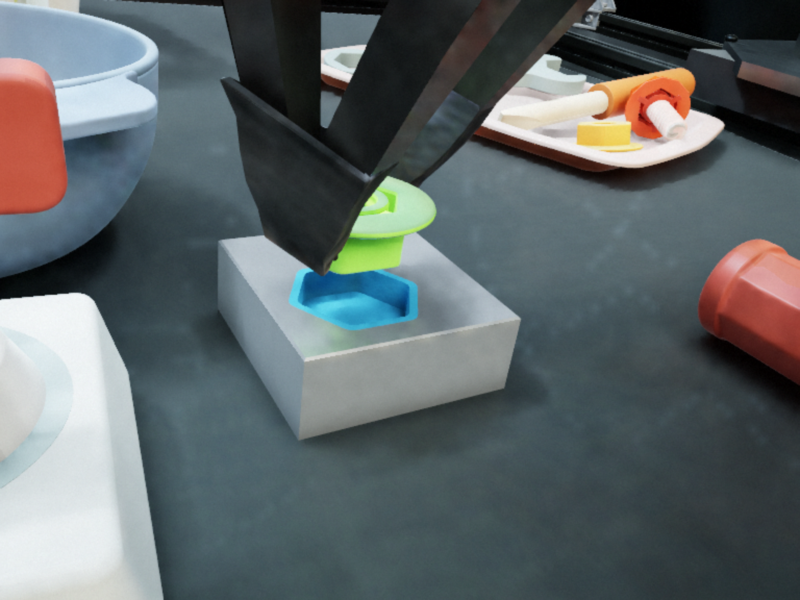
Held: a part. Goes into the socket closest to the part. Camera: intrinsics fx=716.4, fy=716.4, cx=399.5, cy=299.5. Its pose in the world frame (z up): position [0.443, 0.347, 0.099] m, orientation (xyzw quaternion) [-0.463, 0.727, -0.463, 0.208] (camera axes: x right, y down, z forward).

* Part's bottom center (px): (345,247)
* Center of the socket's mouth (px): (355,293)
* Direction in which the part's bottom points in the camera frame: [-0.12, 0.87, 0.47]
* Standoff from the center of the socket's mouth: 11 mm
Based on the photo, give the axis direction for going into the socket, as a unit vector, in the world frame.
[0.00, 0.00, -1.00]
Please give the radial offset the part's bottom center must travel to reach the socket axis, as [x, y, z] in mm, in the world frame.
[-1.0, -3.1, 0.0]
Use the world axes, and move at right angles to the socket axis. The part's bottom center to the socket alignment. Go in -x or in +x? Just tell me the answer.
-x
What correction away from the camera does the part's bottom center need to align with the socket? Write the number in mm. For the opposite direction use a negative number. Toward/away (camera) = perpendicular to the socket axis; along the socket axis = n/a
1
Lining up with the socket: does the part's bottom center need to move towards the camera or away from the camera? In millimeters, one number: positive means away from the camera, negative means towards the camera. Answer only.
1
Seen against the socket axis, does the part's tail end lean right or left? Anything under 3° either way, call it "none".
none
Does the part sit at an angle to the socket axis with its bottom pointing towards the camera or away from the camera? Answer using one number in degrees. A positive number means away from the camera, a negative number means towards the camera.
-1
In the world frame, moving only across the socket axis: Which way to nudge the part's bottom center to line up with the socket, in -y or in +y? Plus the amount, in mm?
3 mm -y
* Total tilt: 1°
